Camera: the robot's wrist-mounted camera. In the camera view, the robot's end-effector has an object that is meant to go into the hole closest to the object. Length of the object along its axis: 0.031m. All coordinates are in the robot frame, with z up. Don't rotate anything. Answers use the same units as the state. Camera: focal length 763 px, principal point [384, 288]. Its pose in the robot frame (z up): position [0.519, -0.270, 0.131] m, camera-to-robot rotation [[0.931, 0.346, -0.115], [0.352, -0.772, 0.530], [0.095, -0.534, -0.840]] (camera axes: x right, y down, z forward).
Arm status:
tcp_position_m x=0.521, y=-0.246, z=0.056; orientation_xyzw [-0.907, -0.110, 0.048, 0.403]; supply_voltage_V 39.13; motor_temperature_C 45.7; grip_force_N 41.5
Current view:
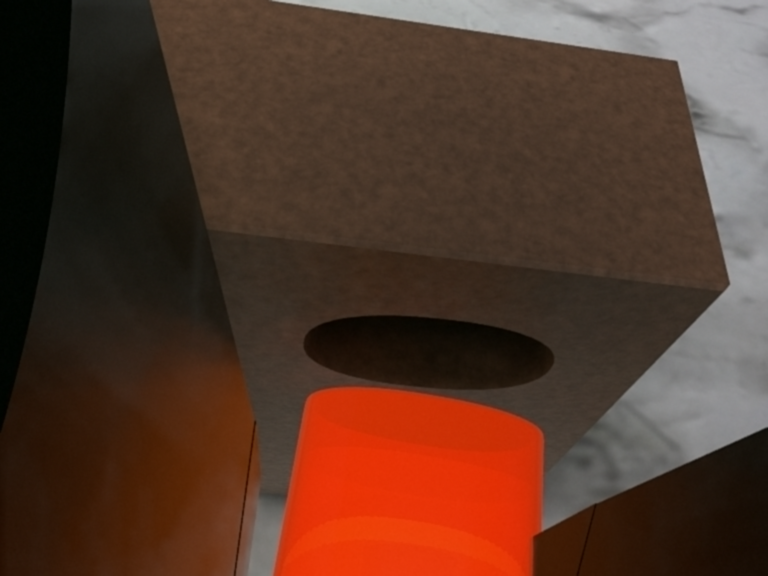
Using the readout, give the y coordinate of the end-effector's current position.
-0.246 m

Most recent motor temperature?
45.7 C
